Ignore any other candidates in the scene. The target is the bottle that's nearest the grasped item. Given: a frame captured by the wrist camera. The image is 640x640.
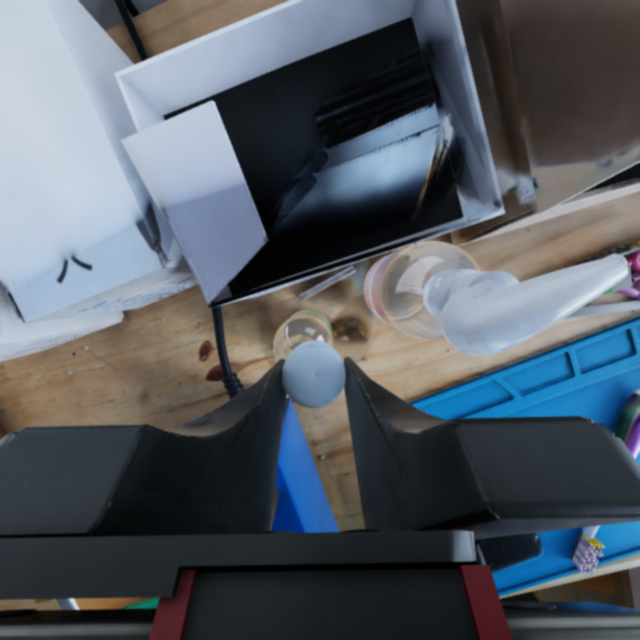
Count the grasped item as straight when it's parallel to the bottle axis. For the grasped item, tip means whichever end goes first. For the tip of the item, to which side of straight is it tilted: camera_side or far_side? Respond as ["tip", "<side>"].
["tip", "far_side"]
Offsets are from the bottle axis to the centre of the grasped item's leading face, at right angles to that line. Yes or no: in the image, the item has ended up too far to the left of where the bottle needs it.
No
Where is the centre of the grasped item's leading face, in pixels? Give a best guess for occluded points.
(314, 367)
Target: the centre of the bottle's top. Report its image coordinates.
(296, 362)
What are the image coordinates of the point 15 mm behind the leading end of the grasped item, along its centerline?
(314, 373)
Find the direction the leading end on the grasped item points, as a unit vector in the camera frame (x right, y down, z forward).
[0.00, -0.02, 1.00]
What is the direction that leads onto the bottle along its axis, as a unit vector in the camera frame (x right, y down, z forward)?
[0.02, -0.14, 0.99]
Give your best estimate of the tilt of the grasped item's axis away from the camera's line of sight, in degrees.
11
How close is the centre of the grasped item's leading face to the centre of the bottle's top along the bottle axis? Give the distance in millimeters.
6.3 mm
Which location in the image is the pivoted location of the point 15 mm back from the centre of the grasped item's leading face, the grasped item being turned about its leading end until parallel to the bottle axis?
(313, 377)
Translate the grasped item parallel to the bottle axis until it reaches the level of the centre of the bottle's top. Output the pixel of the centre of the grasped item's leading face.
(315, 364)
